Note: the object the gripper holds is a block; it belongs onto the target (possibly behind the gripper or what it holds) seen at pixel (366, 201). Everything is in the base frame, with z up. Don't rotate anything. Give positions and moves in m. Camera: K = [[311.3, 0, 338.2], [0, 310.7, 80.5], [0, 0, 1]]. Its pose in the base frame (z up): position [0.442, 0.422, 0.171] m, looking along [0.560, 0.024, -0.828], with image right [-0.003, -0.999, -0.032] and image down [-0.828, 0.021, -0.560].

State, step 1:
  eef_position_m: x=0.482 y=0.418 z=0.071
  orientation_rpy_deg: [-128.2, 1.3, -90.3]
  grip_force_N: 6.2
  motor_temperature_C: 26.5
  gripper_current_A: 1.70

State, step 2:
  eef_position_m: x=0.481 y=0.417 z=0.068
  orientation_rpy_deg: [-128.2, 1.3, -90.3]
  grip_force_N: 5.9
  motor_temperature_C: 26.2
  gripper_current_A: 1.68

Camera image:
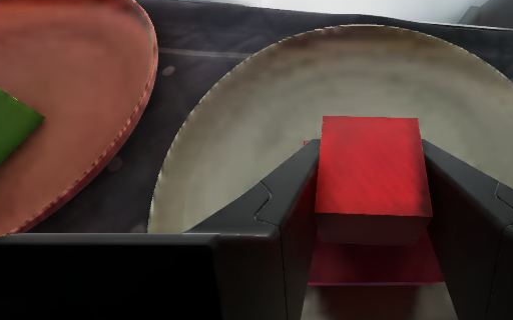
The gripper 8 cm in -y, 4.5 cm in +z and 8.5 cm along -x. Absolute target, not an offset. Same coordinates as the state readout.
x=0.396 y=0.337 z=0.113
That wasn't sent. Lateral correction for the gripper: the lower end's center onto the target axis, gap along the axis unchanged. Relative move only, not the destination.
x=0.000 y=0.000 z=0.000
